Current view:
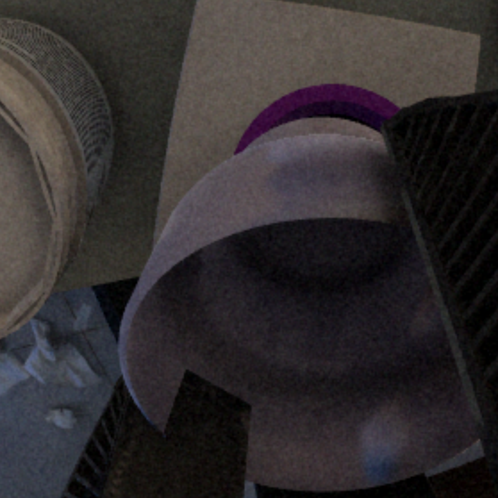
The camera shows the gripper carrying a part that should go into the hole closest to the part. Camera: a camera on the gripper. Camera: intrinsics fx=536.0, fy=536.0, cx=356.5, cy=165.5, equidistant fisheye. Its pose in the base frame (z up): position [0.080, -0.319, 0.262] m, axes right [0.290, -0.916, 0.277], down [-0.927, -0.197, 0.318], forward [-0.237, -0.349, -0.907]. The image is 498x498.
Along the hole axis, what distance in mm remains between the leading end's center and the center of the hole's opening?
Can't tell exactly when looking along the axis: probably 6 to 22 mm. A side view would help.

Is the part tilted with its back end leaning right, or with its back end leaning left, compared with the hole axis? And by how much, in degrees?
Right, 1 deg

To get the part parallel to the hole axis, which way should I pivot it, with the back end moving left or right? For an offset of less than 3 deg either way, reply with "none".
none

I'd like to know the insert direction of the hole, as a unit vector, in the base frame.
[-0.30, -0.30, -0.91]

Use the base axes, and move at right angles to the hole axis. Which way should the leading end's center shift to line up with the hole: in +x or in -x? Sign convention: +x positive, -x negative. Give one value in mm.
4.9

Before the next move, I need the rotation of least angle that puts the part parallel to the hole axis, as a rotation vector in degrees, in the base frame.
[-8, 26, -6]

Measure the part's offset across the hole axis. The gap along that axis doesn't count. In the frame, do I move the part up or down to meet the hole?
up

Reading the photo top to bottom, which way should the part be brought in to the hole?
Toward the top

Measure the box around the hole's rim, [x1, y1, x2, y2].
[245, 100, 420, 275]

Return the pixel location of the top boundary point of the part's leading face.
(322, 115)

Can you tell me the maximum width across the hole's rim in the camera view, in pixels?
175 px

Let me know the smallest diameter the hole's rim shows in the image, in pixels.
174 px

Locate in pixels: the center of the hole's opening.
(333, 188)

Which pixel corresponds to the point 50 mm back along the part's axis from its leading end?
(327, 363)

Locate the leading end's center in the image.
(321, 206)

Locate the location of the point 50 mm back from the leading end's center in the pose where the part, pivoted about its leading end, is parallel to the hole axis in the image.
(322, 217)

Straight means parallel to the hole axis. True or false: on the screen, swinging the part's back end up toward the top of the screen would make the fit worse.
False

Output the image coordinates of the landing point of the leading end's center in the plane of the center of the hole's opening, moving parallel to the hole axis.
(321, 204)

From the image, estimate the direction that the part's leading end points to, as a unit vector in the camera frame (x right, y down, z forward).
[-0.07, -0.43, 0.90]
